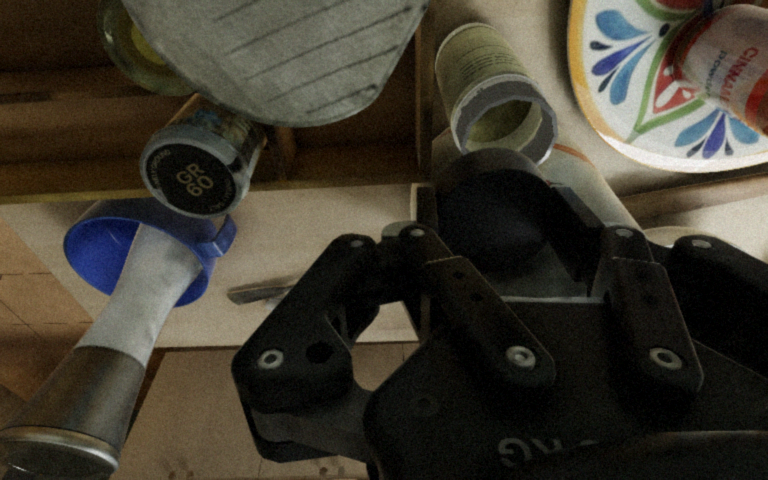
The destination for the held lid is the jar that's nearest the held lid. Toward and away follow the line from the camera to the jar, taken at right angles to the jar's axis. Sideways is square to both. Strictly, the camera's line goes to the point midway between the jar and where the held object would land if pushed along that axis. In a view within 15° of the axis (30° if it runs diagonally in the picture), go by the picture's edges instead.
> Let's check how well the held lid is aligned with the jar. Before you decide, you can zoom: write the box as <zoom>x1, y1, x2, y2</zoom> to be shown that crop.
<zoom>360, 40, 650, 330</zoom>
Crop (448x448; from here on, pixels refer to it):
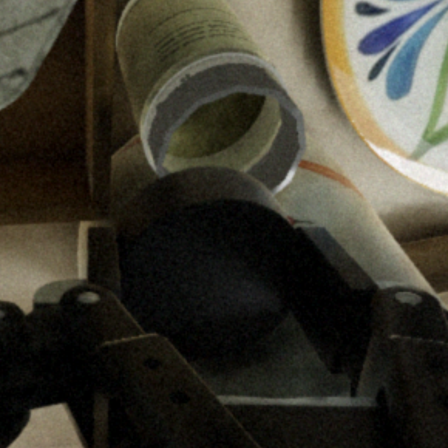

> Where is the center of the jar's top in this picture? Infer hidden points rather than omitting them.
(231, 158)

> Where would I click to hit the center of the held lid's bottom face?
(192, 250)

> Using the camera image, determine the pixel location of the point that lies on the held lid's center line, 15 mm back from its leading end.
(204, 278)

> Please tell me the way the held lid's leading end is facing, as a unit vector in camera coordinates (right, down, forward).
[0.01, -0.57, 0.82]

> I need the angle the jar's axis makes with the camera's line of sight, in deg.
33

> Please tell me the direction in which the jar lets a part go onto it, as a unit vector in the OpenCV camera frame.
[-0.01, -0.68, 0.74]

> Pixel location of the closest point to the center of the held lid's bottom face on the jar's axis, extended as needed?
(256, 208)

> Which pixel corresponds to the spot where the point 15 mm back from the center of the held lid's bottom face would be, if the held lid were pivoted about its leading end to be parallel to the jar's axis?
(204, 284)

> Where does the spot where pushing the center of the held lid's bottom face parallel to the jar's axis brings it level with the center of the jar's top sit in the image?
(175, 197)

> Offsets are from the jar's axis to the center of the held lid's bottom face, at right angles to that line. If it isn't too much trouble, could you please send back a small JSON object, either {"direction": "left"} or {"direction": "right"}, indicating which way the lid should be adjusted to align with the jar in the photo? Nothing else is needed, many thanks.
{"direction": "right"}

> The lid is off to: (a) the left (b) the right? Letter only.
a

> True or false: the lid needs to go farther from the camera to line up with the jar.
False

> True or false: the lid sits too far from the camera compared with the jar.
True

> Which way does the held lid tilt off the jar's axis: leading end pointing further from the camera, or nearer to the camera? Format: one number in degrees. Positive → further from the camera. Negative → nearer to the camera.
7

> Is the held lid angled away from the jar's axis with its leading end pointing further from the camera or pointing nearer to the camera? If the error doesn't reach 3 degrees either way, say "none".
further
